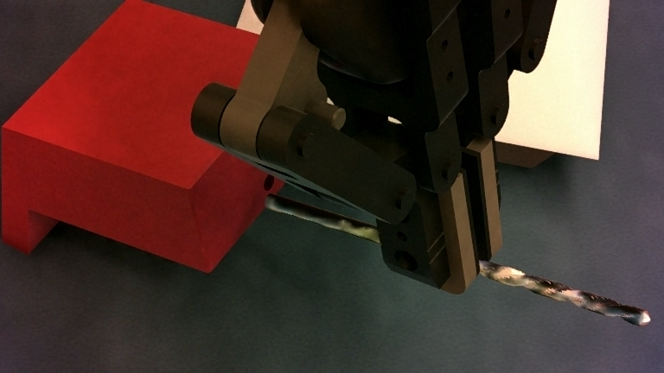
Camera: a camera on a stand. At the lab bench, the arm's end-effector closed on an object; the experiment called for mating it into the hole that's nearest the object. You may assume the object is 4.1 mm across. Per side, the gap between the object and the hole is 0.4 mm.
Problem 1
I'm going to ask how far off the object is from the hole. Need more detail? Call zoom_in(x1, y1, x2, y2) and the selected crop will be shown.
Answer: zoom_in(220, 100, 380, 260)
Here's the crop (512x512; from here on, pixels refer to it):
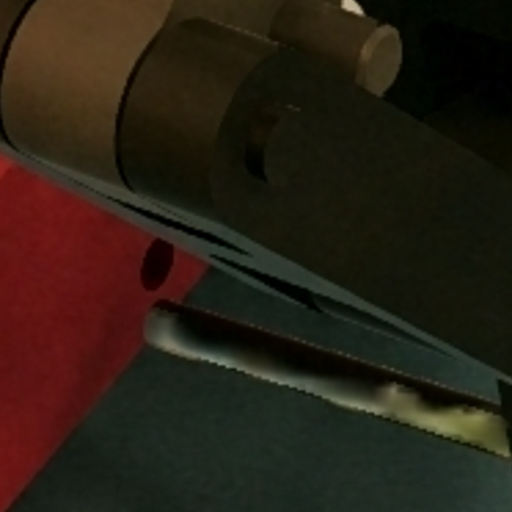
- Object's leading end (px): (159, 322)
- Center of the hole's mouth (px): (157, 263)
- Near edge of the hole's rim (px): (143, 258)
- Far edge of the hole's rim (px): (171, 267)
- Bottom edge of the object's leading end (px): (151, 346)
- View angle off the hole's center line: 61 degrees
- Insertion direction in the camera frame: [-0.84, -0.27, 0.46]
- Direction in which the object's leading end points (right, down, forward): [-0.80, -0.25, 0.54]
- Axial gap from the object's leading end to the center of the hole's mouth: 3.8 mm
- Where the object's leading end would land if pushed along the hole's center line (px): (120, 309)
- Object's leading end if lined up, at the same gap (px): (196, 275)
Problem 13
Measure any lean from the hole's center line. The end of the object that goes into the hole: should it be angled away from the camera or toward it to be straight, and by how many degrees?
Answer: Toward the camera, 5°
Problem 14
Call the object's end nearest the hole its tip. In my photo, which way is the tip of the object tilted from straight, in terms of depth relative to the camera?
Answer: Away from the camera
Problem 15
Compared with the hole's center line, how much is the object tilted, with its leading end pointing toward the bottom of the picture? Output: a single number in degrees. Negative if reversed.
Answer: 1
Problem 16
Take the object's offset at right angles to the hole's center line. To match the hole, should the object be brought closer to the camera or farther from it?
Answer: Farther
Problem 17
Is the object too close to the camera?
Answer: Yes.
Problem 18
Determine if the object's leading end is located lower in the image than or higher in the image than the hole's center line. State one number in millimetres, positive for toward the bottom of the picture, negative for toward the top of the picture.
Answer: 4.5
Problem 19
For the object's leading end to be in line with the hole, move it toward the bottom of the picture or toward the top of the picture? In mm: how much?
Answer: Up, 4.5 mm
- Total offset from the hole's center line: 5.7 mm
